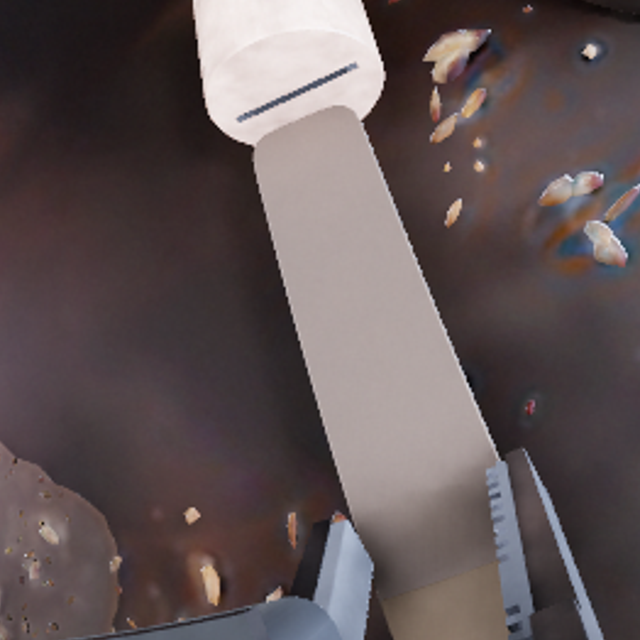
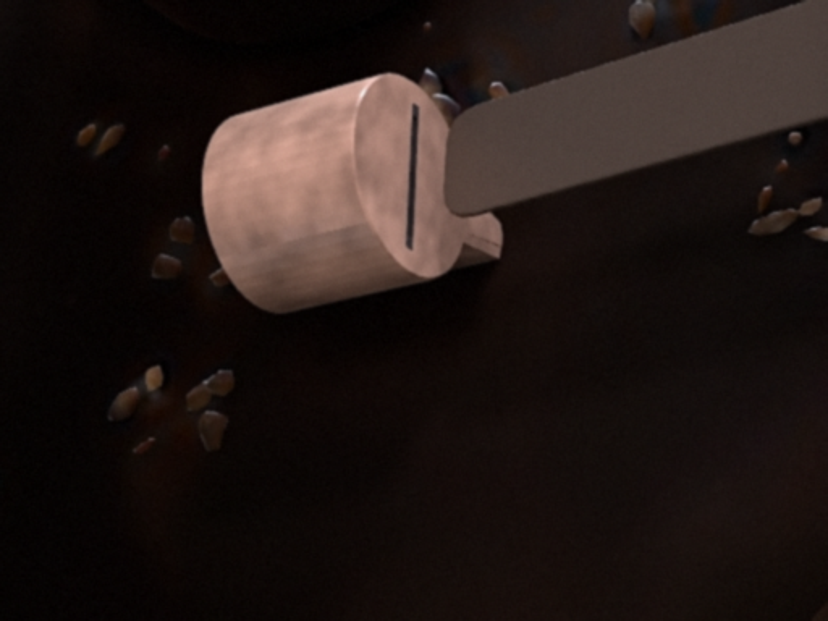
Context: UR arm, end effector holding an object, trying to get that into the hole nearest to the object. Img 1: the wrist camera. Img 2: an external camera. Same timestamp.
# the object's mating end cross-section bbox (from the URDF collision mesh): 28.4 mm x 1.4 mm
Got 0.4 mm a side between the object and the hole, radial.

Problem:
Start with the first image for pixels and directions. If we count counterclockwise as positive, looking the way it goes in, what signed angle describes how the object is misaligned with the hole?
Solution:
-6°
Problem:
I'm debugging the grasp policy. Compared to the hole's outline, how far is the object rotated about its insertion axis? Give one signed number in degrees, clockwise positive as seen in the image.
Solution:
6°
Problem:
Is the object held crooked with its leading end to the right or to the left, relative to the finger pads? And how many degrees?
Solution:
0 deg
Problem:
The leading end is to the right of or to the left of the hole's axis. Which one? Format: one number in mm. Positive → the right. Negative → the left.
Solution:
-0.6
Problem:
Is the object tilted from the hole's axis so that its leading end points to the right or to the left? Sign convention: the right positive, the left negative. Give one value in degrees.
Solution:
-3
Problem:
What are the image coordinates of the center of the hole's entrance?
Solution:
(296,93)
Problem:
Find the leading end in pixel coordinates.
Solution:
(299,119)
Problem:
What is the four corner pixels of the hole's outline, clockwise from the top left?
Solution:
(244,114), (345,66), (349,71), (248,118)
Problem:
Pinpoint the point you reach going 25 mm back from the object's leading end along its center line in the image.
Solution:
(325,200)
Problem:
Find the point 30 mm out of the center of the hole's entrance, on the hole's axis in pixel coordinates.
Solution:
(318,188)
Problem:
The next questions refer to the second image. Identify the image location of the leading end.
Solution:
(445,168)
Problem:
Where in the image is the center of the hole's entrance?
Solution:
(412,175)
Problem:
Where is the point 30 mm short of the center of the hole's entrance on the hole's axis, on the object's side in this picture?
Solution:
(531,145)
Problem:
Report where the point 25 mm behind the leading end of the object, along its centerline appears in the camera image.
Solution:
(546,138)
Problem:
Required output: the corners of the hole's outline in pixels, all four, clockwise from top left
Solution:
(412,114), (418,118), (412,238), (406,234)
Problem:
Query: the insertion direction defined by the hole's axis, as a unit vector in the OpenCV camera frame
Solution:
[-0.84, 0.18, 0.51]
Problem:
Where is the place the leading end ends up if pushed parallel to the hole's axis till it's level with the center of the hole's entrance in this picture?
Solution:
(411,177)
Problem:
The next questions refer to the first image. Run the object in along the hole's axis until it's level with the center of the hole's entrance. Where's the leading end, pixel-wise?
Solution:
(293,93)
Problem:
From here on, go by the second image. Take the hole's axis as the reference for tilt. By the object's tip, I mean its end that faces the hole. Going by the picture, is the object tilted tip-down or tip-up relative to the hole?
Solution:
tip-down
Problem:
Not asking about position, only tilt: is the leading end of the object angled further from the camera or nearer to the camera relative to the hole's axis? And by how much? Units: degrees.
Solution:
3 deg nearer
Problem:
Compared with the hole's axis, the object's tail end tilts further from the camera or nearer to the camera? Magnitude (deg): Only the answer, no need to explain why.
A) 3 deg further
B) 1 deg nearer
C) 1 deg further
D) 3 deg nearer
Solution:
A
